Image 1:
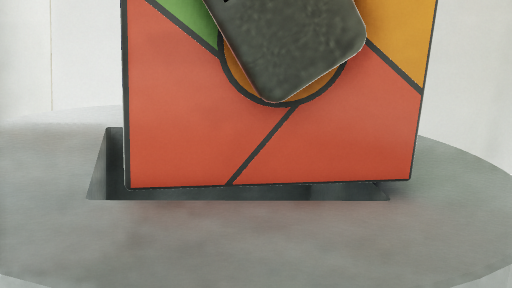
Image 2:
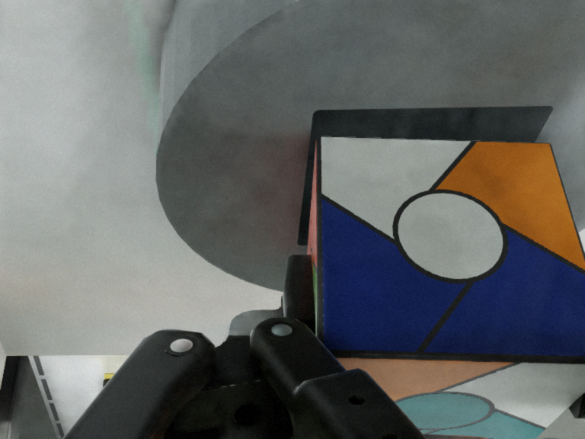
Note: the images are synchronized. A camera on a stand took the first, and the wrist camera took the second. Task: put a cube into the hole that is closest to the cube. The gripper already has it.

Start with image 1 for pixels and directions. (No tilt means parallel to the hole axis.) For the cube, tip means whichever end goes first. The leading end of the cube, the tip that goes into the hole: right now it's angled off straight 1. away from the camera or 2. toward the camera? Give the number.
1
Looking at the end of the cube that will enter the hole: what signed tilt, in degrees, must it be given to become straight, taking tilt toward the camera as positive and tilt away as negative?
6.0°
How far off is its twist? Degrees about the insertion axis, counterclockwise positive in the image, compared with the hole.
+2.0
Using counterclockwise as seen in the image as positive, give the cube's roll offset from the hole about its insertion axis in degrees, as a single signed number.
2.0
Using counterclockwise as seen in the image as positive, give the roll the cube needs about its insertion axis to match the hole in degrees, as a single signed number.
-2.0
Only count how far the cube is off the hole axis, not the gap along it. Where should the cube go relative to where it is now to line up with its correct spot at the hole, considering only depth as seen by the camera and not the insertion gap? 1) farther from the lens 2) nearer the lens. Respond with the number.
2
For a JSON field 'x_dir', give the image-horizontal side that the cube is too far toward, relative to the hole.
right
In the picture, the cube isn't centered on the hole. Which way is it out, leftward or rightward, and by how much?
Rightward, 4.9 mm
